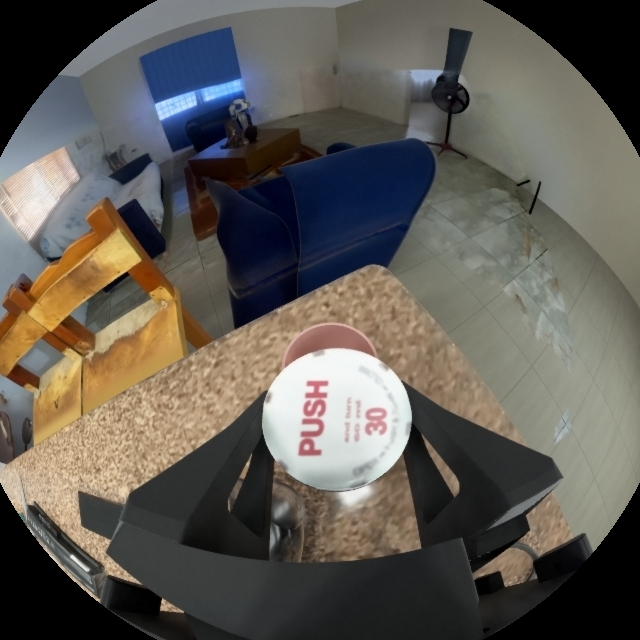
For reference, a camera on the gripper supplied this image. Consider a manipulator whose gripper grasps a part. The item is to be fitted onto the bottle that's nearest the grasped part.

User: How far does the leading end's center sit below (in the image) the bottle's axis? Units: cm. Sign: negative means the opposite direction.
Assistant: 3.1
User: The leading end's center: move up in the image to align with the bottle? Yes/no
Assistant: yes
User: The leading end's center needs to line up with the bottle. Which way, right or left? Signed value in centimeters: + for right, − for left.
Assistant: -0.3
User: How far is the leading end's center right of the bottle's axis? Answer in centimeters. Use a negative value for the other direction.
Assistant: 0.3
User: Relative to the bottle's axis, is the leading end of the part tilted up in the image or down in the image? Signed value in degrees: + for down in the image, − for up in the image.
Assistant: 6
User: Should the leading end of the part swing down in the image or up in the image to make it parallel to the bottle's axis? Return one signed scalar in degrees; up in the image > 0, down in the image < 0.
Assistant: 6
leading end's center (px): (336, 422)
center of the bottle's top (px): (330, 364)
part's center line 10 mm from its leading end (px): (336, 416)
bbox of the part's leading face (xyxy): [267, 360, 406, 491]
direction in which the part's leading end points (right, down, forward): [0.07, 0.60, 0.80]
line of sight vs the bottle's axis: 21°
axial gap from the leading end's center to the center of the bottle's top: 1.2 cm
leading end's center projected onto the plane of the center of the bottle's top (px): (337, 425)
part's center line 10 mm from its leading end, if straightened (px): (336, 418)
